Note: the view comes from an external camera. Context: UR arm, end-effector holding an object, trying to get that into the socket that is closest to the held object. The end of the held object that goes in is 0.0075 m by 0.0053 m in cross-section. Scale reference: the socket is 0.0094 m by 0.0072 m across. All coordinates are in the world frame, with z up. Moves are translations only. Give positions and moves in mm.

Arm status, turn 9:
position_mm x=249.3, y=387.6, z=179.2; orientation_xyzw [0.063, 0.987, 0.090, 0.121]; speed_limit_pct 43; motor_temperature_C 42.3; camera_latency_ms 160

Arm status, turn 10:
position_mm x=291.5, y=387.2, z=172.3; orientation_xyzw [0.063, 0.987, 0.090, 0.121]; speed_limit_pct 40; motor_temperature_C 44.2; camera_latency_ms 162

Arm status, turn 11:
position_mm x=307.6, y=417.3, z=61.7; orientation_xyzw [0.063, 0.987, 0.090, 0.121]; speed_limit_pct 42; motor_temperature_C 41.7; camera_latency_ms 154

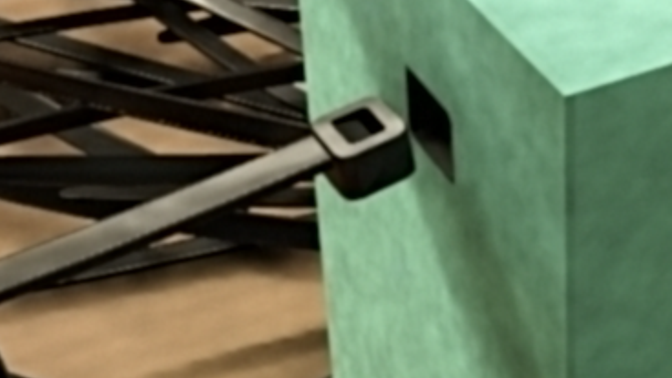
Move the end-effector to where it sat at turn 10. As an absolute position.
x=291.5, y=387.2, z=172.3

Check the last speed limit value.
42%
